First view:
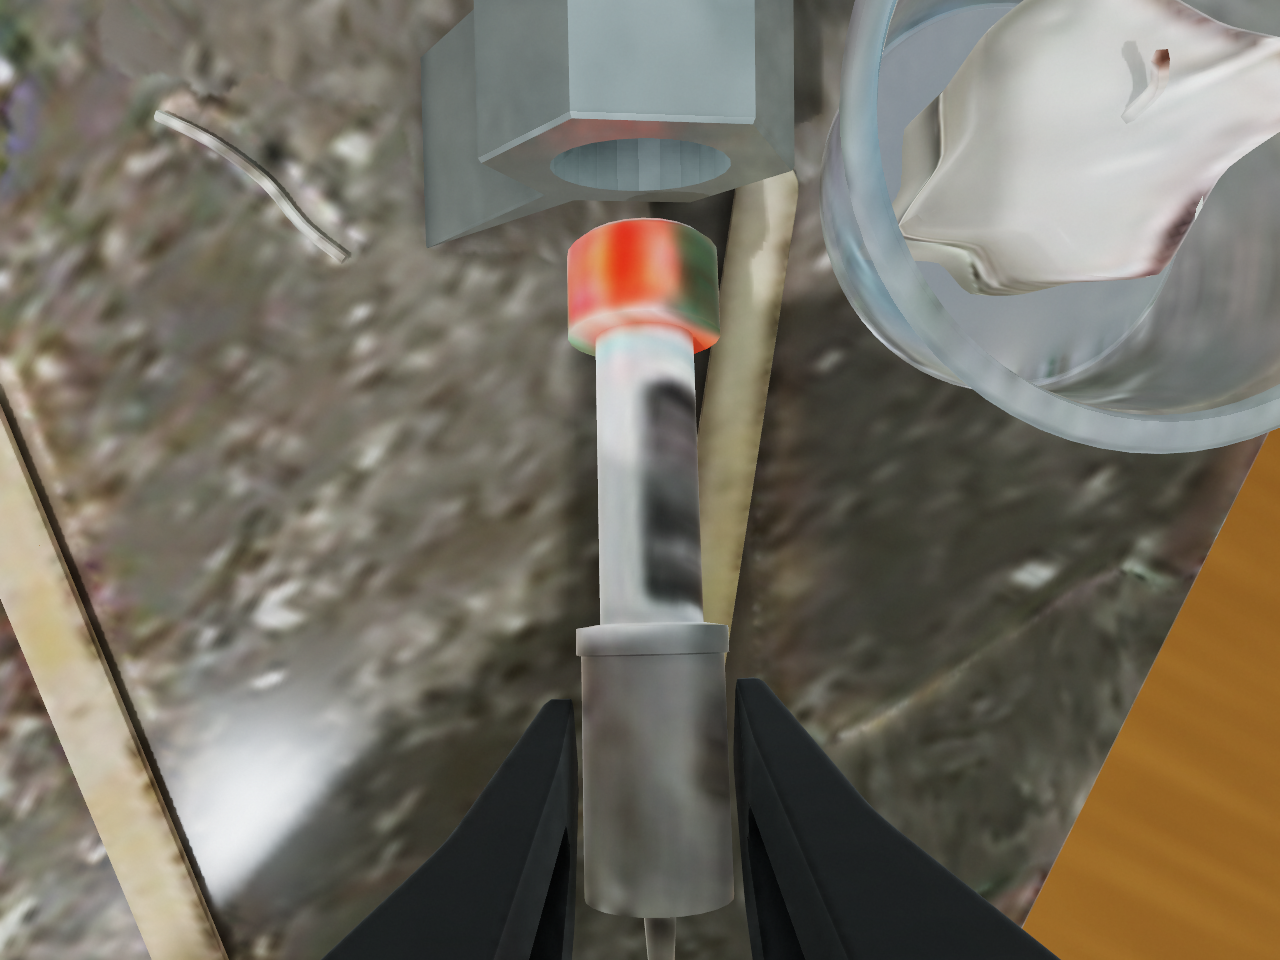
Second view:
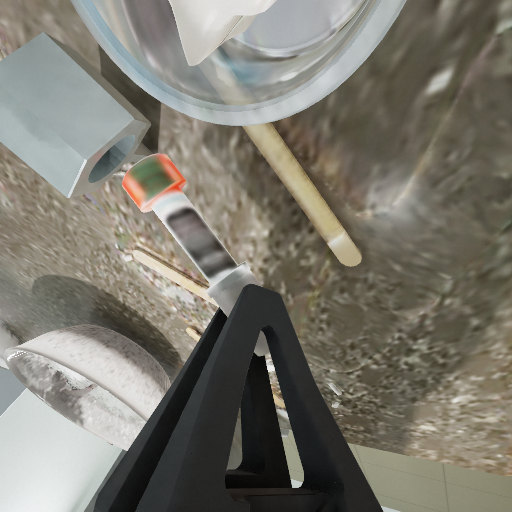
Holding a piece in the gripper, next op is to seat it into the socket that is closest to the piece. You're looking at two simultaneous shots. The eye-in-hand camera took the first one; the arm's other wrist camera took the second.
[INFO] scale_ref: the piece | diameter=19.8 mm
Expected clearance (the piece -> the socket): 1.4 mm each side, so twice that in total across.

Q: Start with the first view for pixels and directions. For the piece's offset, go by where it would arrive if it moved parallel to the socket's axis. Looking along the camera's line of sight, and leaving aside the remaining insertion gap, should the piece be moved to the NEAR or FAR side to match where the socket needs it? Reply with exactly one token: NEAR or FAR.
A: NEAR
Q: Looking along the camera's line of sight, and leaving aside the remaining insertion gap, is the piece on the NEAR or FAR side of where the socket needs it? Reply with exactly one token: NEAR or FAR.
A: FAR
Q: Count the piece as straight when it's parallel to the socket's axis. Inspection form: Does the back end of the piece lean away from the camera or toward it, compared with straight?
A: The back end leans 14° toward the camera.
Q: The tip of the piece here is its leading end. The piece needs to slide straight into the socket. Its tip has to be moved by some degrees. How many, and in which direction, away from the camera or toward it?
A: 14 degrees, toward the camera.
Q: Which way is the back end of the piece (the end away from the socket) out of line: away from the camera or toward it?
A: Toward it
